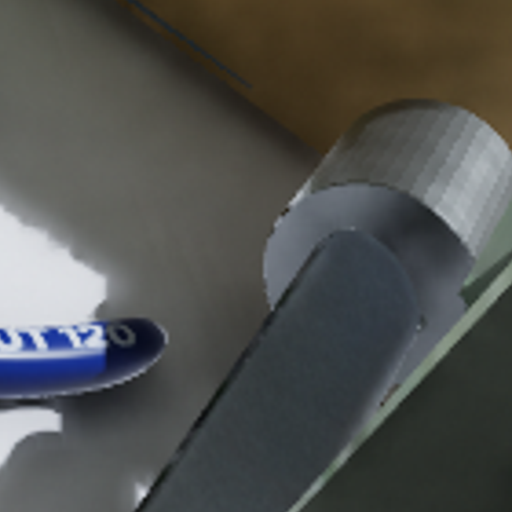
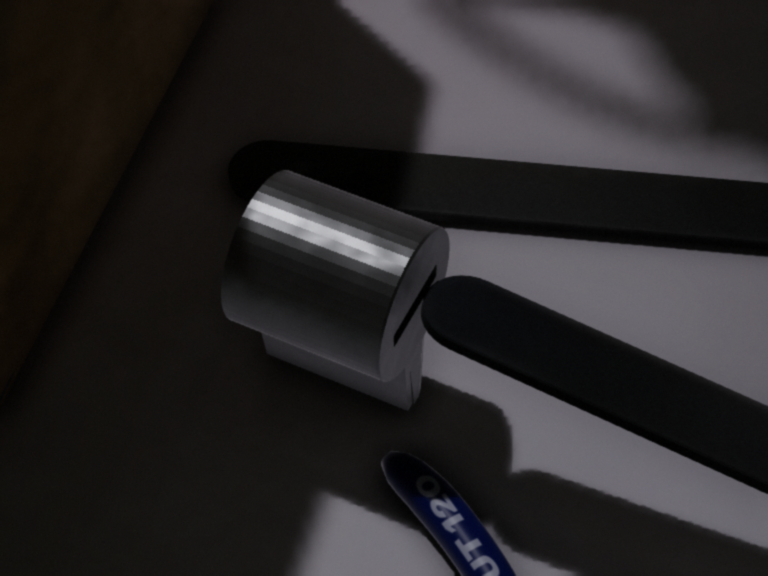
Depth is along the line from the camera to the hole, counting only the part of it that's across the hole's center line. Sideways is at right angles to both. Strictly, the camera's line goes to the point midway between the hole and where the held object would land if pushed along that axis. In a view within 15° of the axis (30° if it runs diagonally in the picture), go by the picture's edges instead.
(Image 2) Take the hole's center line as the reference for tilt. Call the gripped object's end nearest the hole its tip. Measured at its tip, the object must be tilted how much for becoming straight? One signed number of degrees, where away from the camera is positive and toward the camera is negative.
+7°
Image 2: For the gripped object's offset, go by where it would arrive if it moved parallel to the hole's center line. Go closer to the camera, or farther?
Farther.
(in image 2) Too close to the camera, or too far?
Too close.
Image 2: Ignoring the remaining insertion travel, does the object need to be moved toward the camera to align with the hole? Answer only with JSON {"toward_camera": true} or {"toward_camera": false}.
{"toward_camera": false}
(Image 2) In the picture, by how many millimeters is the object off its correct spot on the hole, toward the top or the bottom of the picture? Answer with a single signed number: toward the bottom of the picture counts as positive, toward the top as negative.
-3.1 mm
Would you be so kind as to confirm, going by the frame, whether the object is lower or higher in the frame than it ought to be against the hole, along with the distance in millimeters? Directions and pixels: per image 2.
Higher, 3.1 mm
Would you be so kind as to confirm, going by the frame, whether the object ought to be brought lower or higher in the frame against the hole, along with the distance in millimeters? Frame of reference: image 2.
Lower, 3.1 mm
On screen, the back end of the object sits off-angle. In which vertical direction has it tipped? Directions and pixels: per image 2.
Down
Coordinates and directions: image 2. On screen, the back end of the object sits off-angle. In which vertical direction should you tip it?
Up
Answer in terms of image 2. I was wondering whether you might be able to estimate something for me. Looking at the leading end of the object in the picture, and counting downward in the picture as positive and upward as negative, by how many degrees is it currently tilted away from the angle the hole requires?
-3°
